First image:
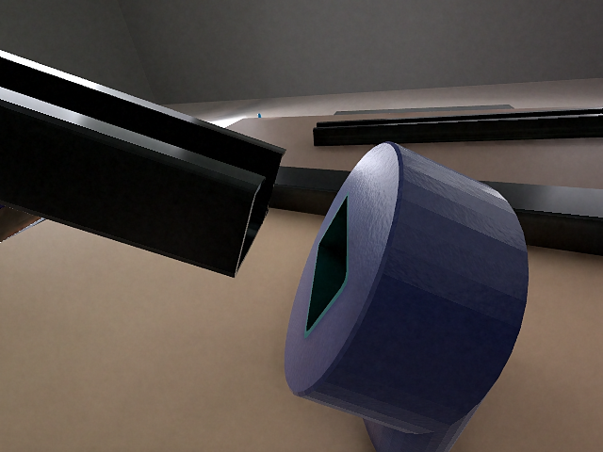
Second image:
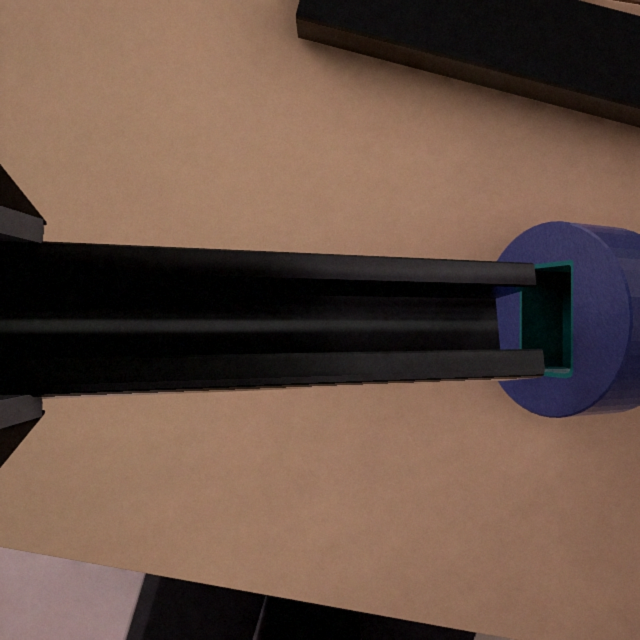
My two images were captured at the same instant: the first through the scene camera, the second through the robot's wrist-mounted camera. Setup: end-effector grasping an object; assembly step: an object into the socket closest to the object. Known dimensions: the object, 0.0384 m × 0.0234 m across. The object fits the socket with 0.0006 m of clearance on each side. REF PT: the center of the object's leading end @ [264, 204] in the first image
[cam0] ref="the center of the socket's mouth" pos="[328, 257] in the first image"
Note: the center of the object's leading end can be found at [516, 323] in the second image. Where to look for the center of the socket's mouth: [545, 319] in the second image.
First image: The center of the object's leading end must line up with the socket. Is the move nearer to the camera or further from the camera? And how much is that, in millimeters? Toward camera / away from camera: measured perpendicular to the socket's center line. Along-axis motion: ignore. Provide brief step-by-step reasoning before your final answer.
The first image: leading end at [264, 204], socket at [328, 257]
The second image: leading end at [516, 323], socket at [545, 319]
Let g be the gap along the axis, d the offset away from the first image's camera, and s the offset downward in the first image
s ≈ -7.0 mm
In the first image it looks 21.2 mm out along the axis: 0.97 g + 0.23 d + 0.01 s = 21.2
In the second image it looks 1.7 mm across the axis (down is positive): -0.78 d + 0.62 s = 1.7
Solving: g = 23.8 mm, d = -7.7 mm
So: 7.7 mm further
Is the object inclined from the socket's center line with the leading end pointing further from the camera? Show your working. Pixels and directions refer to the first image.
If it were straight, the object would be seen about 94° from end-on
It's seen about 96° from end-on
Its rear end leans 96 - 94 = 2° further from the camera, so its leading end points nearer to the camera
So: No
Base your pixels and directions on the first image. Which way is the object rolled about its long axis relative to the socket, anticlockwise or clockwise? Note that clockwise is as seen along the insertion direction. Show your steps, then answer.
Across its leading end, its midline runs from [254, 239] to [275, 164]
Matched to the socket, that would run from [256, 236] to [273, 166]
So it's rolled about 8° anticlockwise
So: Anticlockwise
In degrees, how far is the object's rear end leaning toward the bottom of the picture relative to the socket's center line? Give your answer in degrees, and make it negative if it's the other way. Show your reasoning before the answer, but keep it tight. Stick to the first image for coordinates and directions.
Leading end at [264, 204]
50 mm back along its center line: [80, 143]
If it were straight, that would be at [78, 129]
The difference has a component of 12.8 px toward the bottom of the picture
At about 3.9 px/mm, that's 12.8 / 3.9 = 3.3 mm
Its rear end leans asin(3.3 / 50) = 4° that way, so its leading end points toward the top of the picture
So: +4
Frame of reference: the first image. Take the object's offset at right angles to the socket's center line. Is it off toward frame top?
Yes
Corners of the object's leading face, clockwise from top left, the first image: [286, 148], [268, 212], [232, 282], [255, 190]
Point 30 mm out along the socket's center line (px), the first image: [236, 220]
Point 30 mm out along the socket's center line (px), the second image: [482, 318]
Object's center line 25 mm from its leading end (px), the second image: [455, 323]
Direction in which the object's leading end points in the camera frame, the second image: [0.93, 0.00, 0.36]
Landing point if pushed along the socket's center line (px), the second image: [566, 324]
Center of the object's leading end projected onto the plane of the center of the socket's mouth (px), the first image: [343, 237]
